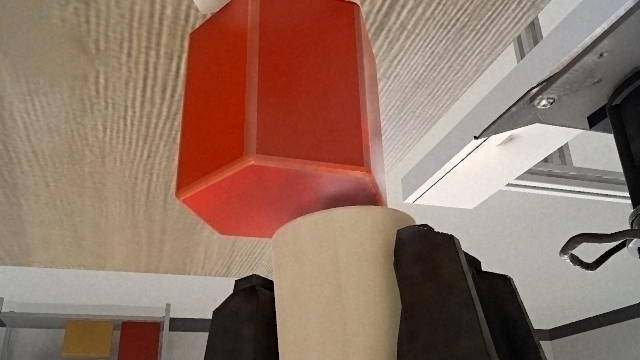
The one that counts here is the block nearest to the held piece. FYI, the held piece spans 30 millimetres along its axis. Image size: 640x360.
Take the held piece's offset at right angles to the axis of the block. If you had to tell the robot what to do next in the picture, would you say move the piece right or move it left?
I'd say move it left.

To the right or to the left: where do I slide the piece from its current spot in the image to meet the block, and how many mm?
To the left, 11.0 mm

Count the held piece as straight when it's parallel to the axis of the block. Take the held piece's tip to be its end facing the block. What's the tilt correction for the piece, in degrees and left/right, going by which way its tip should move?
4.5° right

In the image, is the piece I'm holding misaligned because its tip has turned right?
No

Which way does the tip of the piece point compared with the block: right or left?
Left
